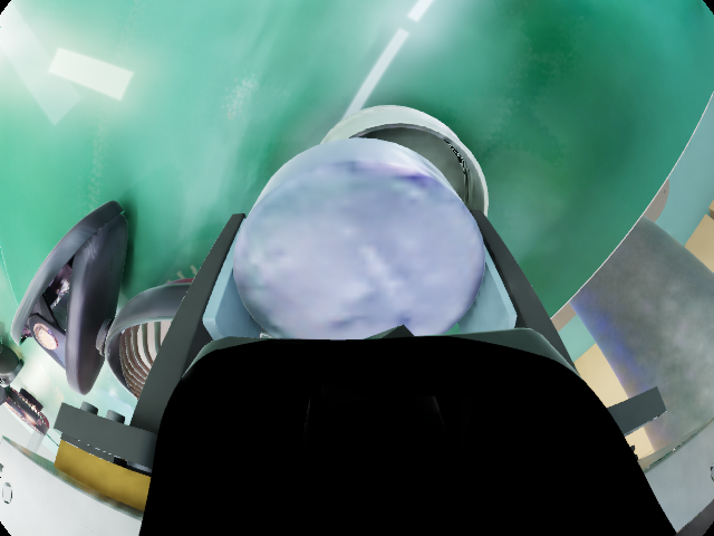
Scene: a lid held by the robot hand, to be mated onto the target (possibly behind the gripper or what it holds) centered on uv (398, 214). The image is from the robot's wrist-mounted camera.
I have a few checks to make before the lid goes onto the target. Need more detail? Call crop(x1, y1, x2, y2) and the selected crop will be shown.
crop(170, 0, 610, 440)
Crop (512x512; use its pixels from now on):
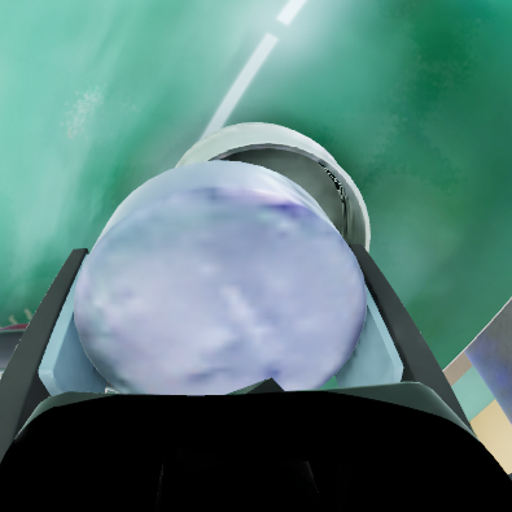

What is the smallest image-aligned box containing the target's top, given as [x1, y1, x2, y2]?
[155, 138, 369, 337]

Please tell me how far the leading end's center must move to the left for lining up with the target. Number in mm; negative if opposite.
-13.0

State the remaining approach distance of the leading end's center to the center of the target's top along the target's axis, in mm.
7.8 mm

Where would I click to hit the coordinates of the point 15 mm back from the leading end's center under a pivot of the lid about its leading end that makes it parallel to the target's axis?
[219, 319]

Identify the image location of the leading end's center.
[219, 284]

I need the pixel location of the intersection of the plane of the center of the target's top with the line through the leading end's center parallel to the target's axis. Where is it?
[219, 269]

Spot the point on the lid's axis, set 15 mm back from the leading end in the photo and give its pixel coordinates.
[221, 323]

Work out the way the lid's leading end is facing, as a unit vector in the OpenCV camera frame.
[-0.02, -0.62, 0.78]

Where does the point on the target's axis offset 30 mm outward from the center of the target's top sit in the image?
[283, 315]

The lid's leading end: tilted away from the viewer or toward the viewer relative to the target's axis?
Toward

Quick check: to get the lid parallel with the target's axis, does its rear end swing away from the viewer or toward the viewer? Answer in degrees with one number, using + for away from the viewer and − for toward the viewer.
-4.5

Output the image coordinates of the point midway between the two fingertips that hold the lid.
[218, 291]

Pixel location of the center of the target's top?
[266, 249]

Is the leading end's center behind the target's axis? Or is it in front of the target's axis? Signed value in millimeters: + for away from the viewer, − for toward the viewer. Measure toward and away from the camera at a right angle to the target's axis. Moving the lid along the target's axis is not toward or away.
4.1

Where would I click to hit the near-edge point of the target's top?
[253, 137]
